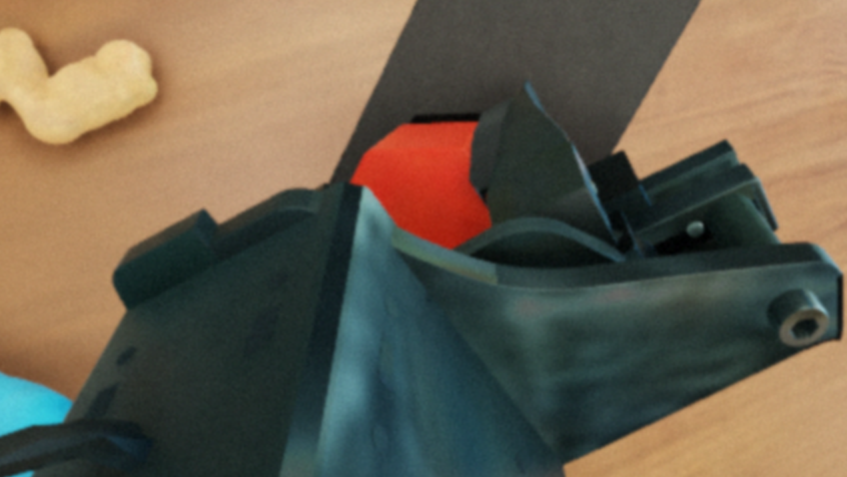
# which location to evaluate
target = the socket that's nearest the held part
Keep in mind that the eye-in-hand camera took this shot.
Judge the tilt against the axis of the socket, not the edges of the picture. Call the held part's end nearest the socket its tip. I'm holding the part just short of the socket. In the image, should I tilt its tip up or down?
Down
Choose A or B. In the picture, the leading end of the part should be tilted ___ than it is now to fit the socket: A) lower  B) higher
A
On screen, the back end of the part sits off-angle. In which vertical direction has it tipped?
Down
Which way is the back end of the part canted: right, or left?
It's canted right.
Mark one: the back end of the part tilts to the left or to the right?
right
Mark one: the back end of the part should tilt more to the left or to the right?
left
